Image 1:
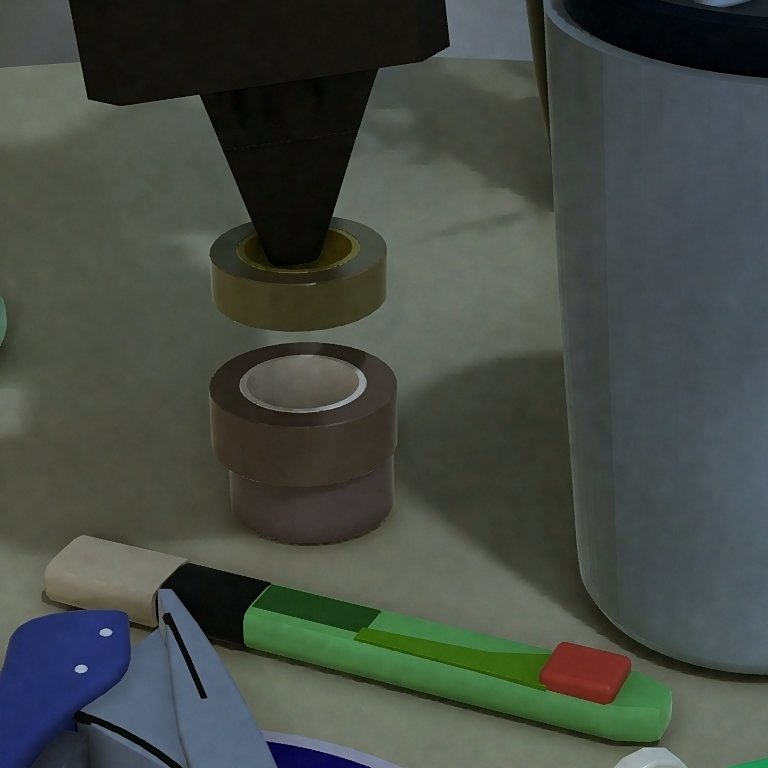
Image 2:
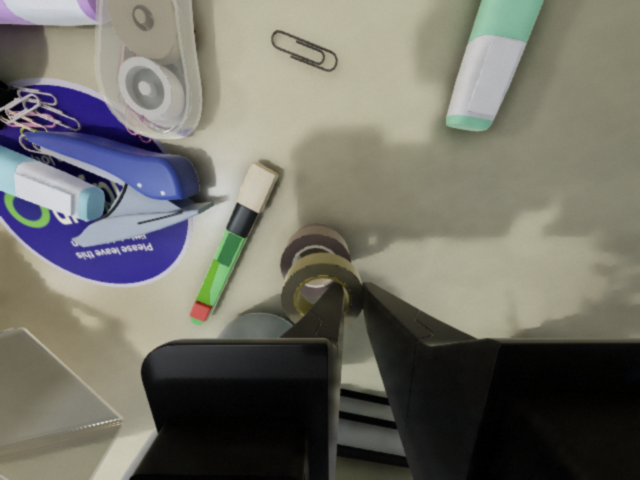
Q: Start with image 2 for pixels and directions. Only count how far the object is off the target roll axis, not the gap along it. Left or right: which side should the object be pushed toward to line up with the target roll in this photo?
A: left

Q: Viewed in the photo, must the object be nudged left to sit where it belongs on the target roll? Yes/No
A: Yes

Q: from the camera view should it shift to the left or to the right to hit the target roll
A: to the left
